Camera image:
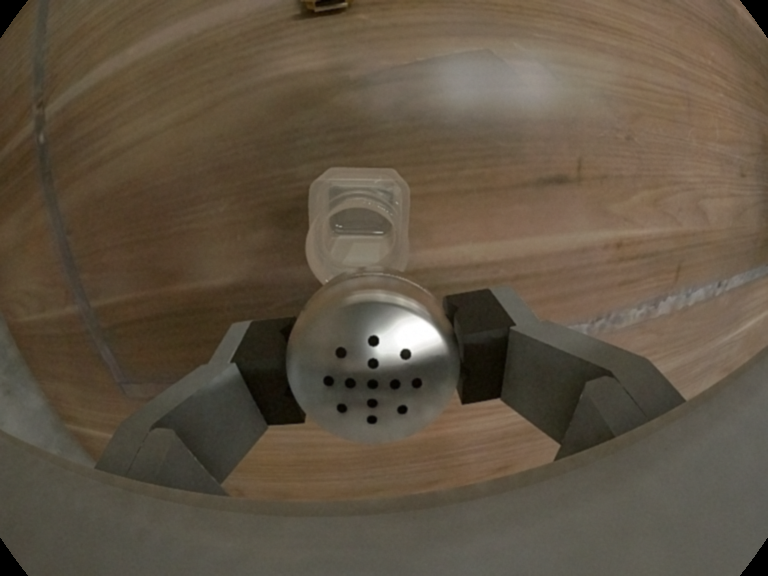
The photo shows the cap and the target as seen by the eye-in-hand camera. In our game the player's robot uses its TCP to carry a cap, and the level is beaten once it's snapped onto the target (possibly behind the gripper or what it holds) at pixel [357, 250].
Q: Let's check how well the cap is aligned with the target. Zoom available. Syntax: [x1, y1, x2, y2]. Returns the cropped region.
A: [150, 110, 560, 520]
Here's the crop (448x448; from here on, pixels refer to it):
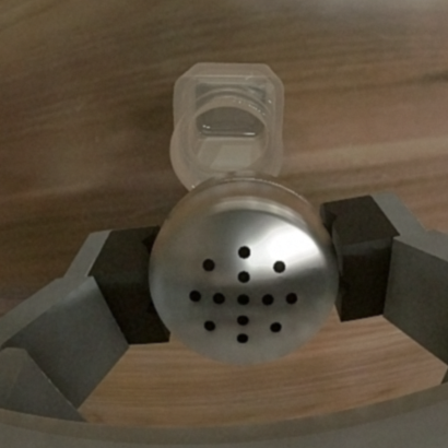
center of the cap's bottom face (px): (244, 250)
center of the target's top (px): (226, 153)
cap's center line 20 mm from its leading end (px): (243, 292)
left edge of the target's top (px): (169, 154)
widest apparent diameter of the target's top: 114 px
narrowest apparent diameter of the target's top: 109 px
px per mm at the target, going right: 3.8
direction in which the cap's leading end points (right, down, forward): [-0.02, -0.16, 0.99]
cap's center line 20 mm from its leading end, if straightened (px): (248, 319)
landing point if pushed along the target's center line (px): (241, 195)
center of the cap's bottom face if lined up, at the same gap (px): (223, 197)
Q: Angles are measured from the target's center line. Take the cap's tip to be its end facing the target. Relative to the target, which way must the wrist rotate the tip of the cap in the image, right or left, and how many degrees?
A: Left, 2 degrees
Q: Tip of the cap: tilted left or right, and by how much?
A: Right by 2°
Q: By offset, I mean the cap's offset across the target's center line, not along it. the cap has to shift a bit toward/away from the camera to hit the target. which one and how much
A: toward, 12.1 mm
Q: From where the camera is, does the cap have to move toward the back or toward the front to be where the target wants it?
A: front
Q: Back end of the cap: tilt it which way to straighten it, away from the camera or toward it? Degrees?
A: Away from the camera, 15°
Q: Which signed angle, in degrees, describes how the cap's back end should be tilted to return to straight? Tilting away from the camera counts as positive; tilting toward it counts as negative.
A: +15°
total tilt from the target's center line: 15°
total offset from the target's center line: 12.7 mm
